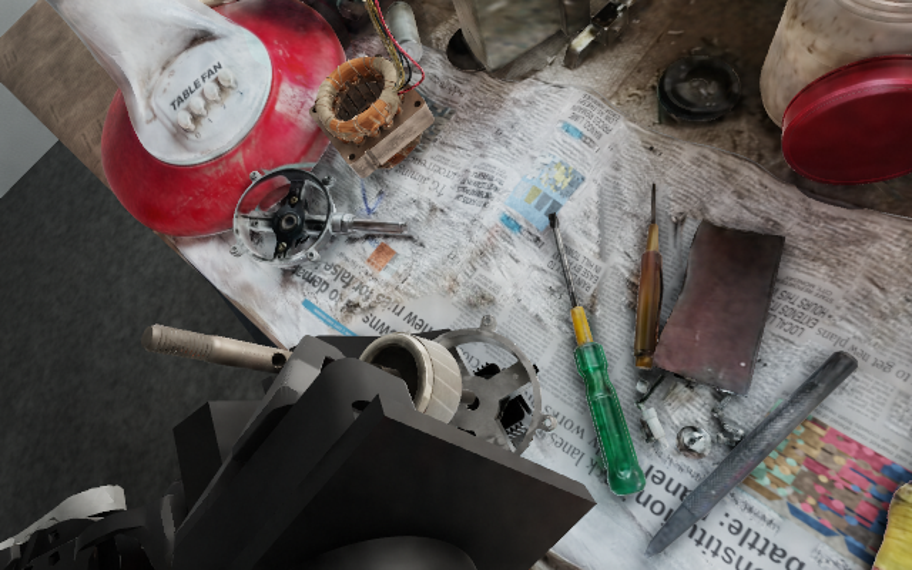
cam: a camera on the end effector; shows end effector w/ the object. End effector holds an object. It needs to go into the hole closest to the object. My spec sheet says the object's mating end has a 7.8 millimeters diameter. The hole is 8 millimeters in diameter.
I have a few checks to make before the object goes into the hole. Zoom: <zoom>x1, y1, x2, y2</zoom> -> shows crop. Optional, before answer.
<zoom>390, 310, 540, 460</zoom>
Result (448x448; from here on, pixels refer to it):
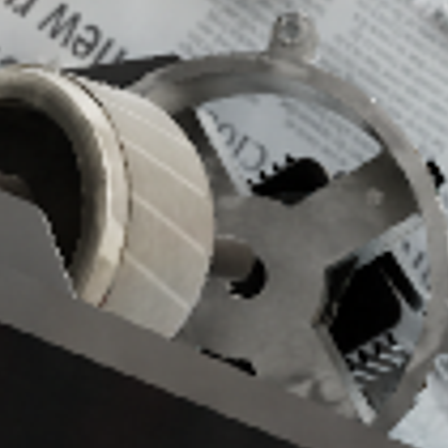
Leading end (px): (236, 260)
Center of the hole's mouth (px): (245, 275)
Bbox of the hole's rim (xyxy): [224, 253, 266, 298]
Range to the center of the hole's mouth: 28.6 cm
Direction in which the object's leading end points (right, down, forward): [0.55, 0.28, 0.79]
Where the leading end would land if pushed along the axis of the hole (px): (247, 265)
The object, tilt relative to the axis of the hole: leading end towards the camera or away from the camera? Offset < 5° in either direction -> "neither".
Towards
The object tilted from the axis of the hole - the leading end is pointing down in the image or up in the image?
Up
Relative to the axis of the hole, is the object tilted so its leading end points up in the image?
Yes
